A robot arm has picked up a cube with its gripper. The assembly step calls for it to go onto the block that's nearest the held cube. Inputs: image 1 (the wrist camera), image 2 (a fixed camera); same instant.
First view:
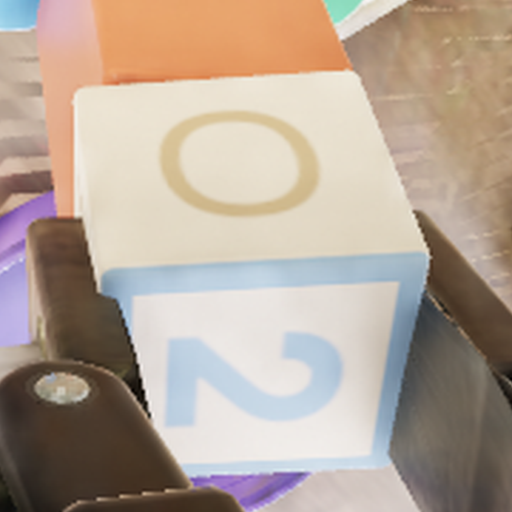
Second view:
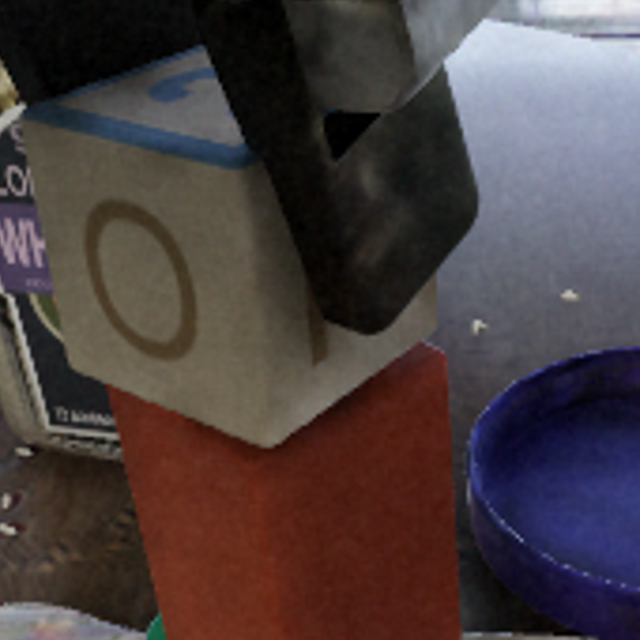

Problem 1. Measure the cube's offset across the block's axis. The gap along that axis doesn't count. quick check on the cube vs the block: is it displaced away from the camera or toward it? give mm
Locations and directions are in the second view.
toward the camera, 2.4 mm
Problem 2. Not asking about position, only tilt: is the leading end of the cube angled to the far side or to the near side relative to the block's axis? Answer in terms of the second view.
Near side
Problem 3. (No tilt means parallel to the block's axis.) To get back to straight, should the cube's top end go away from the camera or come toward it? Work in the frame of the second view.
Toward
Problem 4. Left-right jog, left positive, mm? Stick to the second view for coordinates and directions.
-1.7 mm
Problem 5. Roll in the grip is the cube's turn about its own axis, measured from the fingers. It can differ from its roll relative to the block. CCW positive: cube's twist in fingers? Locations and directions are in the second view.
+3°
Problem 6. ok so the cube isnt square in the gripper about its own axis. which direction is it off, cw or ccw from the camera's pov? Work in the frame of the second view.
ccw
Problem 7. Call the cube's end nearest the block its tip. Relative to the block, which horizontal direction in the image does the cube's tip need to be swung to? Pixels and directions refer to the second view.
Right
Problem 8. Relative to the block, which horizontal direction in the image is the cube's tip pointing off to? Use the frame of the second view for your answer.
Left
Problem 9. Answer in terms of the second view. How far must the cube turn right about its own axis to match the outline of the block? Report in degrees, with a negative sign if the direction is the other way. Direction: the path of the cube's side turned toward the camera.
-11
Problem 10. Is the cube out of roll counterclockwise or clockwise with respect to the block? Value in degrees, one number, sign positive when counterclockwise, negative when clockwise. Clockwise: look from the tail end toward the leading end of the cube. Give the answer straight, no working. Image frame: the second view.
11
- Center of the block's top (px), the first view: (208, 189)
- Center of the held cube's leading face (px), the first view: (207, 182)
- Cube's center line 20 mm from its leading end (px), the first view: (237, 304)
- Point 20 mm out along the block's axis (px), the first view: (236, 302)
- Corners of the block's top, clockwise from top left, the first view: (105, 69), (370, 95), (301, 298), (60, 275)
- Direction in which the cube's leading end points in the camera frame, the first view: [0.02, -0.62, 0.78]
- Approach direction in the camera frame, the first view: [0.03, -0.58, 0.81]
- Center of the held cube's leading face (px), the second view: (257, 351)
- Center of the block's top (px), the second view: (272, 356)
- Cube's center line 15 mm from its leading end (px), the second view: (243, 230)
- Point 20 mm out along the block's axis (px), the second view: (250, 200)
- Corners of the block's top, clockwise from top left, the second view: (96, 363), (290, 270), (452, 349), (248, 467)
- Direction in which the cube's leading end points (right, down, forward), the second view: [0.05, 0.86, 0.51]
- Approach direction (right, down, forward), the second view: [0.07, 0.83, 0.55]
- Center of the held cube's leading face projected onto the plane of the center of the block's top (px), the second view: (259, 369)
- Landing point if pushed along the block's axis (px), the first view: (204, 170)
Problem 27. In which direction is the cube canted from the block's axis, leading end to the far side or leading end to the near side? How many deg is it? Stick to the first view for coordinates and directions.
3 degrees to the near side
